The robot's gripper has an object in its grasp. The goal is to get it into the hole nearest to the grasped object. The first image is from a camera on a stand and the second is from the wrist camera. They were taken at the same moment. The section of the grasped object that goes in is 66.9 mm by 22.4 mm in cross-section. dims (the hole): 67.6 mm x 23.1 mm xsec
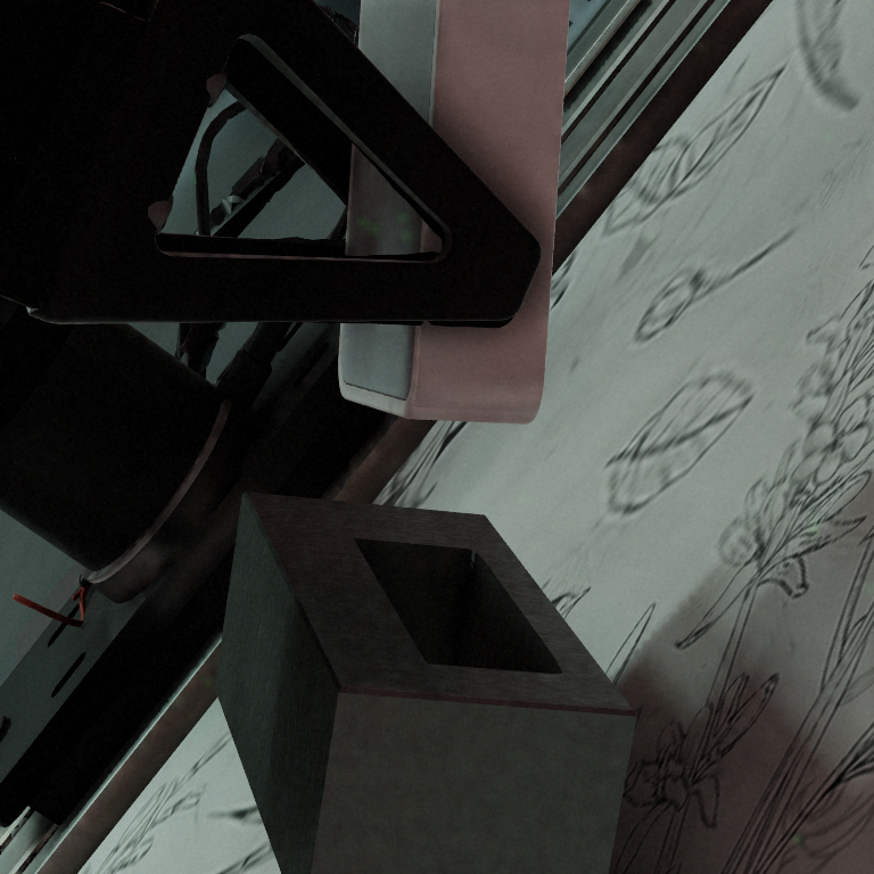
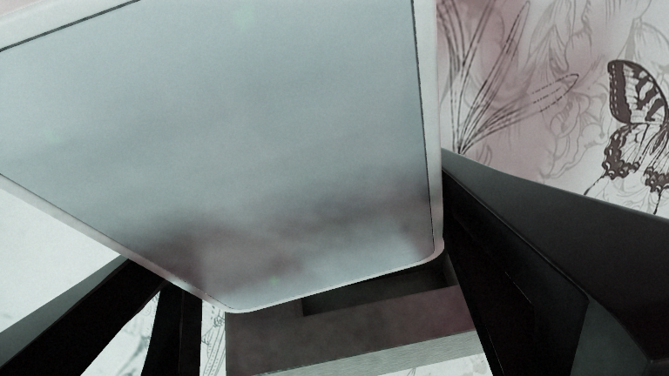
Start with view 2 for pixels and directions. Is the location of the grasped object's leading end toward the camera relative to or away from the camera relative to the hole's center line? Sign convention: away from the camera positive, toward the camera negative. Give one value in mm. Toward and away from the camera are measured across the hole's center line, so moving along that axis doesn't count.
-7.5
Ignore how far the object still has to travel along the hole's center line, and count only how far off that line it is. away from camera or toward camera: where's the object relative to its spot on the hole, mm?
toward camera, 7.5 mm
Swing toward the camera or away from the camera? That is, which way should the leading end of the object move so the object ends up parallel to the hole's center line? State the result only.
toward
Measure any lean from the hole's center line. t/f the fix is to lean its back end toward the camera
false
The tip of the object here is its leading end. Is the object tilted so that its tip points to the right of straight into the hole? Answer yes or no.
yes
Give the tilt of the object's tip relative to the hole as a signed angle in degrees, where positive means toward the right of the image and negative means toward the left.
+10°
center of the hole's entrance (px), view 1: (453, 602)
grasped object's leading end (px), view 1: (432, 411)
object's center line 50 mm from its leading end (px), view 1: (450, 121)
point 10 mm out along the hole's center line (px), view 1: (462, 546)
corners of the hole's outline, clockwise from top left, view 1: (353, 538), (476, 549), (567, 675), (426, 663)
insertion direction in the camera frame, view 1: [-0.15, 0.96, 0.23]
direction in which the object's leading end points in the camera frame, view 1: [-0.06, 1.00, 0.06]
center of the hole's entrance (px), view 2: (379, 270)
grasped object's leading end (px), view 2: (329, 256)
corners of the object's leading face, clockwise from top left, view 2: (238, 251), (412, 199), (434, 261), (242, 314)
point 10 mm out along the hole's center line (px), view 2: (380, 258)
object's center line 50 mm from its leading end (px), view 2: (271, 170)
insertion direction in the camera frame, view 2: [0.07, 0.59, 0.80]
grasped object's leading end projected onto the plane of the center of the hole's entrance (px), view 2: (335, 290)
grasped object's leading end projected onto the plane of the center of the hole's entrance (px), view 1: (407, 567)
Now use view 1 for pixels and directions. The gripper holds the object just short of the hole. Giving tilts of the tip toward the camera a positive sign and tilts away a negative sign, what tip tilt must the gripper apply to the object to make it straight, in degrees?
-10°
